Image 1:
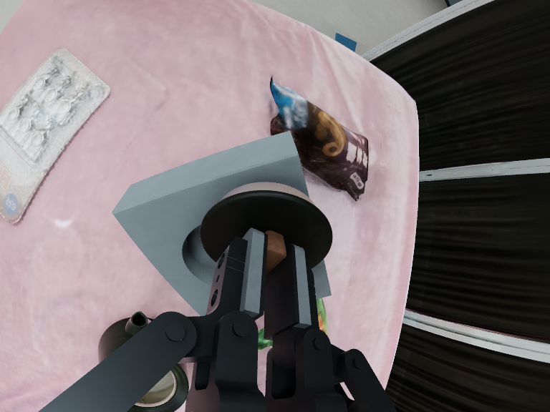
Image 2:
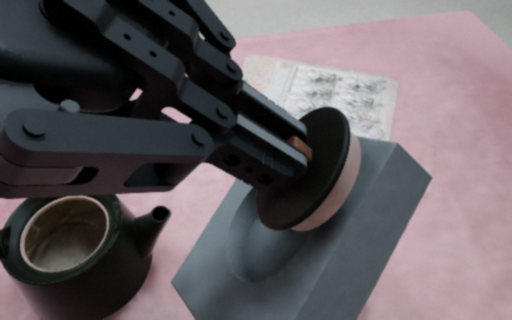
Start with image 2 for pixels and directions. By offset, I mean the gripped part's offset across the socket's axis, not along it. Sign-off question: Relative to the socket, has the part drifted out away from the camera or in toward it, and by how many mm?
In toward the camera, 24.2 mm

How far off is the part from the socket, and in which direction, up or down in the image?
30.1 mm up

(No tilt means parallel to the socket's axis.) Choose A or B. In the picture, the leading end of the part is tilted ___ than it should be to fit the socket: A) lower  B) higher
B

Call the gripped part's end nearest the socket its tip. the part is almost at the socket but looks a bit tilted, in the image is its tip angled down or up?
its tip is angled up.

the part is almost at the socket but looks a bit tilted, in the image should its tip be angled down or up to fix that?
its tip should be angled down.

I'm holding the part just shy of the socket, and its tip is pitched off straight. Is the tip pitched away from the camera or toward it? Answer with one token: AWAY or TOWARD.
TOWARD

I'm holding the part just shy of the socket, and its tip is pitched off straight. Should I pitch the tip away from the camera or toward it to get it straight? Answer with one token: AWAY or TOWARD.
AWAY
